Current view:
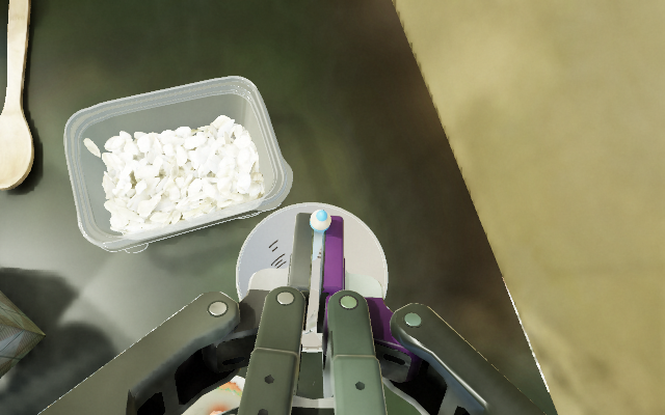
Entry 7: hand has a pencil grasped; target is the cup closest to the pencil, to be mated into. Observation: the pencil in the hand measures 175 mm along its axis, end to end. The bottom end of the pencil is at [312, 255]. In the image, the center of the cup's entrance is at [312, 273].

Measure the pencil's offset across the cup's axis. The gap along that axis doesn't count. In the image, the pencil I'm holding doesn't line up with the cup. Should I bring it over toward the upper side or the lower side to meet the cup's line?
lower
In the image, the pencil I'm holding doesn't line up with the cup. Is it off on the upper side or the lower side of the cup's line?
upper
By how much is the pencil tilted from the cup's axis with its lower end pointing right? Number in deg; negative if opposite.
+1
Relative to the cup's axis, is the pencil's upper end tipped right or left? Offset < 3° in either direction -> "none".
none
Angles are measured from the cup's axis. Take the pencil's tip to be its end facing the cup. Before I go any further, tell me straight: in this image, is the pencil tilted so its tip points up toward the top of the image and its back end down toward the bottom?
Yes
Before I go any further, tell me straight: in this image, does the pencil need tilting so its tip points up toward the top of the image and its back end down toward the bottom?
No
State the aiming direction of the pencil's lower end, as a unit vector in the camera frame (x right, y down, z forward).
[-0.06, 0.16, 0.98]
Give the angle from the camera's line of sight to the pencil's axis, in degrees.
4°
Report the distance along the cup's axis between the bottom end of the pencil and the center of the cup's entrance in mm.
Can't tell exactly when looking along the axis: roughly 0 to 33 mm. A look from the side would settle it.
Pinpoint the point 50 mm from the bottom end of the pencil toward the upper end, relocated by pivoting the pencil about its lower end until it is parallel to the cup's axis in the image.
[314, 230]
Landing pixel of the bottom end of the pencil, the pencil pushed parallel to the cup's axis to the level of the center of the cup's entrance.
[311, 258]
